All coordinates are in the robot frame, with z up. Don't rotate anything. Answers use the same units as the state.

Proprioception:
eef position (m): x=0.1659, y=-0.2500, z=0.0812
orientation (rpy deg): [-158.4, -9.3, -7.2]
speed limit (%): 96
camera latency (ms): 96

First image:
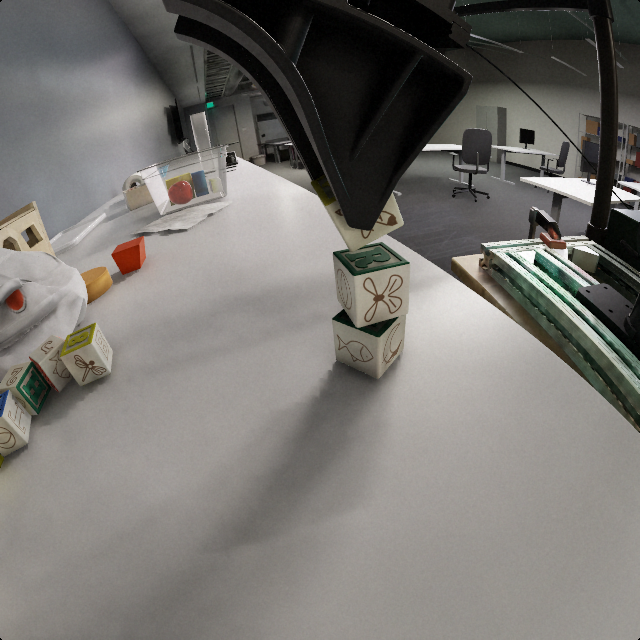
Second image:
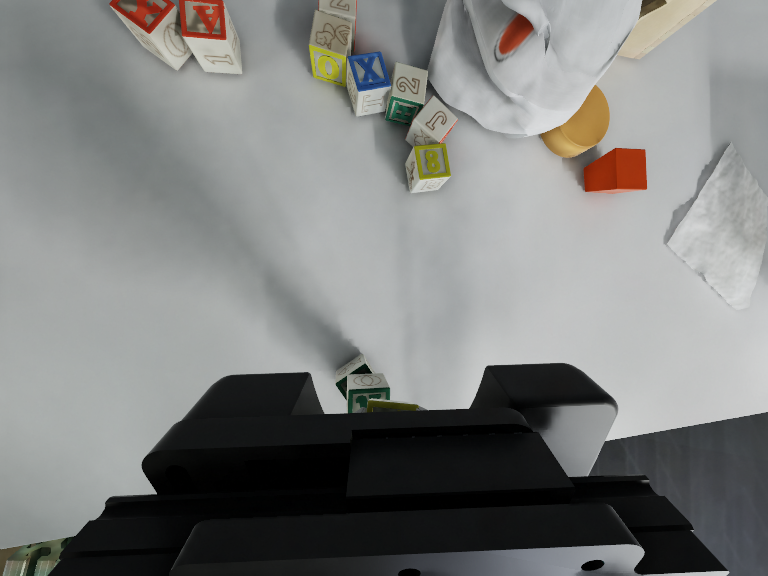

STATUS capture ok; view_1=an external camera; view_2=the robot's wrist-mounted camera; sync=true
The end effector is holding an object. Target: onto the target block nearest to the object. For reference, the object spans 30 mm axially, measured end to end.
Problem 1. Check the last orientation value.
[-158.4, -9.3, -7.2]
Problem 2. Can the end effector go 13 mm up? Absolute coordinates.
x=0.1659, y=-0.2500, z=0.0942
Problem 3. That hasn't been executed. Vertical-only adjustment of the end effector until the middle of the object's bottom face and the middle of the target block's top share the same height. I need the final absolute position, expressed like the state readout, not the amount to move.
x=0.1659, y=-0.2500, z=0.0694
